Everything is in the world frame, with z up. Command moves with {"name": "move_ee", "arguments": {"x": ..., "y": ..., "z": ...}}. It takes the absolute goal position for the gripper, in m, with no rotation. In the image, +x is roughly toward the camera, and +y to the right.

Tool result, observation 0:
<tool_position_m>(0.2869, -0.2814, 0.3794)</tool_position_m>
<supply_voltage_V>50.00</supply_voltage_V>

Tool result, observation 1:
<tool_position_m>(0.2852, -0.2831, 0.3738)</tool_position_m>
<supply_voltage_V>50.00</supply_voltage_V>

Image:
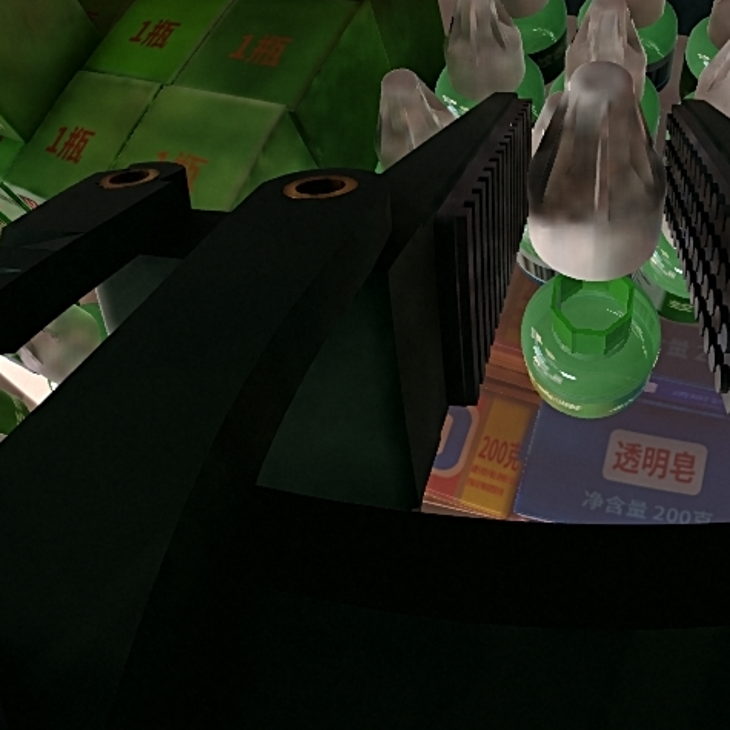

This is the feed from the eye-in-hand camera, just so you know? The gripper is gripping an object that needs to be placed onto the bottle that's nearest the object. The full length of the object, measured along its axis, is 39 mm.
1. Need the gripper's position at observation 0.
(0.2869, -0.2814, 0.3794)

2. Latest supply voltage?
50.00 V
